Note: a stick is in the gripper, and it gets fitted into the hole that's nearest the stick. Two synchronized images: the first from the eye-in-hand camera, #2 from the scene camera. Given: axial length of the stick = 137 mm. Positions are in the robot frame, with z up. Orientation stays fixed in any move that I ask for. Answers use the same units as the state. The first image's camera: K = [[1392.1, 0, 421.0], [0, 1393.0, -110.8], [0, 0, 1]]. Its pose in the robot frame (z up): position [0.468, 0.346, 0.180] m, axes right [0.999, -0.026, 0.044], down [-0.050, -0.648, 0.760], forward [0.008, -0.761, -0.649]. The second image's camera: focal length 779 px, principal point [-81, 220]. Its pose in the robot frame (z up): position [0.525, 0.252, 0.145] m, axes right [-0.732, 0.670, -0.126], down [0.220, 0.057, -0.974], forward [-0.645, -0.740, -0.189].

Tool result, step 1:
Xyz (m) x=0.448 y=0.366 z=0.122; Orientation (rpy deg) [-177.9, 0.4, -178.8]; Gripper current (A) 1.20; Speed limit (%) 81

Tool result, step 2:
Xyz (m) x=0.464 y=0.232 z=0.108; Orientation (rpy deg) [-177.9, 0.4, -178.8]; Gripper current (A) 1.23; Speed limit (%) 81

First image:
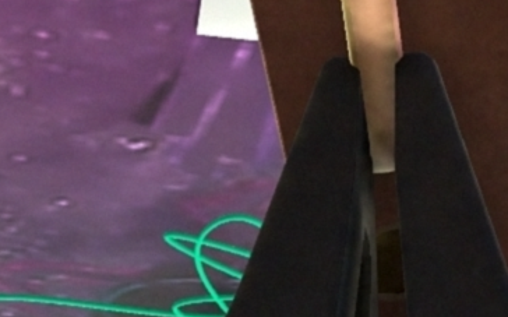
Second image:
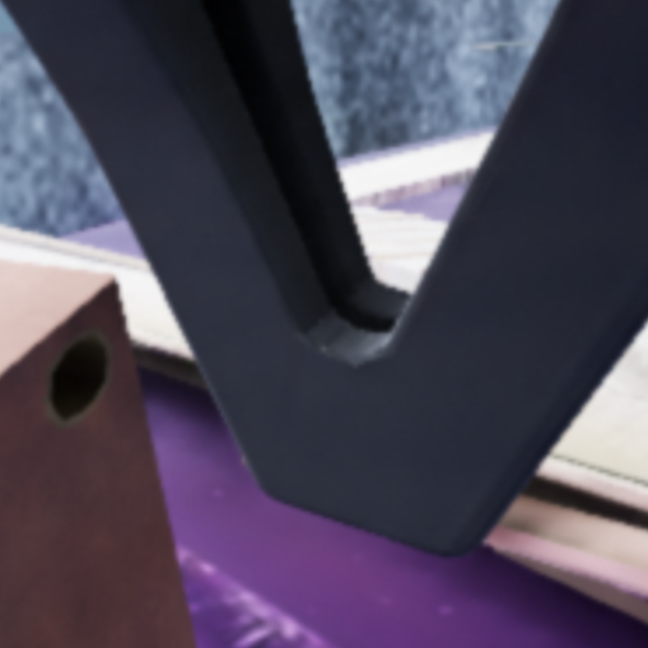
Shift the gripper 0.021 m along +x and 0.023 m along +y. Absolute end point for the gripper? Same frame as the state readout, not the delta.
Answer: x=0.485 y=0.255 z=0.108
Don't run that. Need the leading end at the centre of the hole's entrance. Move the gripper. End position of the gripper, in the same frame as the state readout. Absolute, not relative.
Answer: x=0.464 y=0.214 z=0.110
